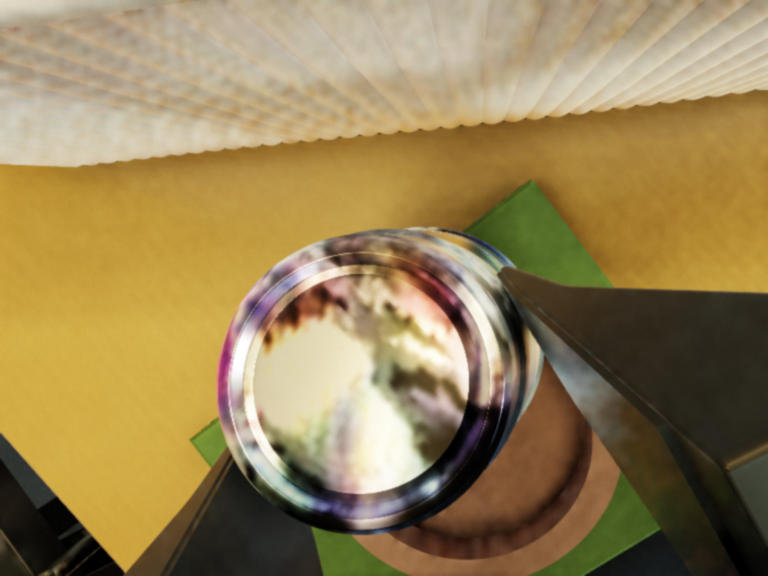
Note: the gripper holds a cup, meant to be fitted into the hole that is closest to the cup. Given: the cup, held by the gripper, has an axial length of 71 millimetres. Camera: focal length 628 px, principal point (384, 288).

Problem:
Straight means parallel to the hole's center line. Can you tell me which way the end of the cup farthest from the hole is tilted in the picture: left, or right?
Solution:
Left
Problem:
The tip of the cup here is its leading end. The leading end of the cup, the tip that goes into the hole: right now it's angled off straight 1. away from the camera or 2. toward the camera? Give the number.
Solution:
1
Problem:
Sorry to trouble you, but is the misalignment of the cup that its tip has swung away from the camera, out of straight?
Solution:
Yes
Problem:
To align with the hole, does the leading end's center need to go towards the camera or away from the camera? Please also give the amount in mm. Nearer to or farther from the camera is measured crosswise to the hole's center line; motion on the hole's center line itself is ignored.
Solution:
27 mm away
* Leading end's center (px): (418, 347)
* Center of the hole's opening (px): (463, 444)
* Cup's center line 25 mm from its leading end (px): (402, 355)
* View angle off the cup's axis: 9.7°
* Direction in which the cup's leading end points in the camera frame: [0.21, 0.02, 0.98]
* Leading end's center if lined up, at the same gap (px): (463, 456)
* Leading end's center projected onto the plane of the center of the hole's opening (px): (421, 340)
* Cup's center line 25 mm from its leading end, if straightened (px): (408, 371)
